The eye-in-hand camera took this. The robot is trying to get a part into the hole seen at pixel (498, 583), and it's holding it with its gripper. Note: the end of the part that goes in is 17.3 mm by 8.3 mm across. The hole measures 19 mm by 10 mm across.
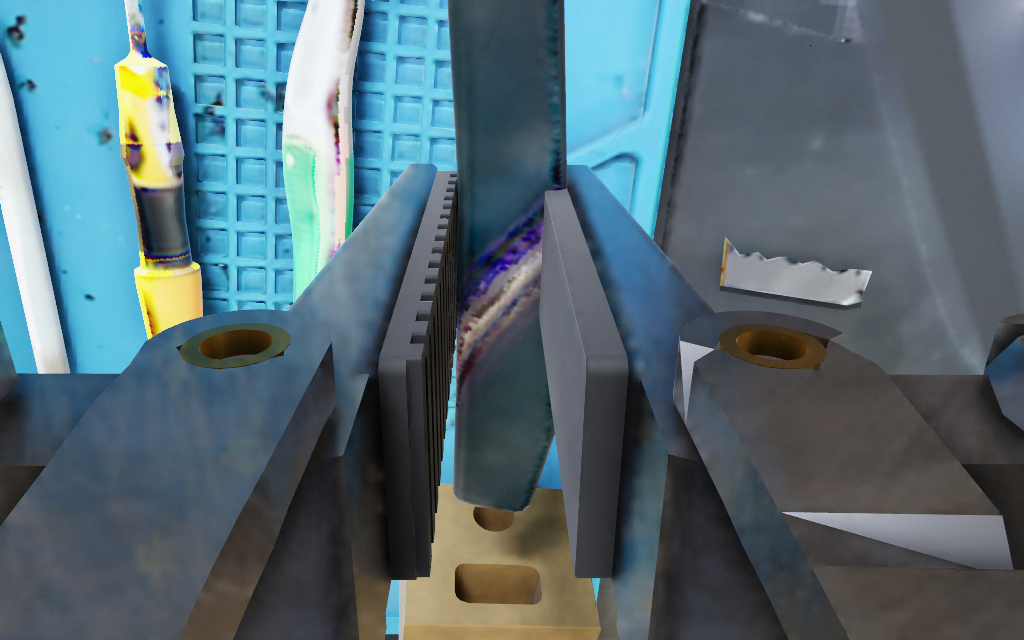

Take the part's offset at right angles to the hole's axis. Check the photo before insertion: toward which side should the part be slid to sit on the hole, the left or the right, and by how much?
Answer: The right, 3 mm
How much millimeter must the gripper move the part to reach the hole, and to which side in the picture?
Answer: 3 mm to the right
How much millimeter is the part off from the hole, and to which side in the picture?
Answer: 3 mm to the left
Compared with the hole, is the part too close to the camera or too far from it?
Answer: Too close
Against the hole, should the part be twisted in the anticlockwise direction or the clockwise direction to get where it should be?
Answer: anticlockwise
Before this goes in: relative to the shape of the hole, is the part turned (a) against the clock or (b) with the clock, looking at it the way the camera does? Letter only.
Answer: b
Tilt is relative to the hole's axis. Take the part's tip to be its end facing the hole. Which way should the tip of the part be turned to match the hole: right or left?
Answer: Left
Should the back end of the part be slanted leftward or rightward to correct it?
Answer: It should be slanted rightward.
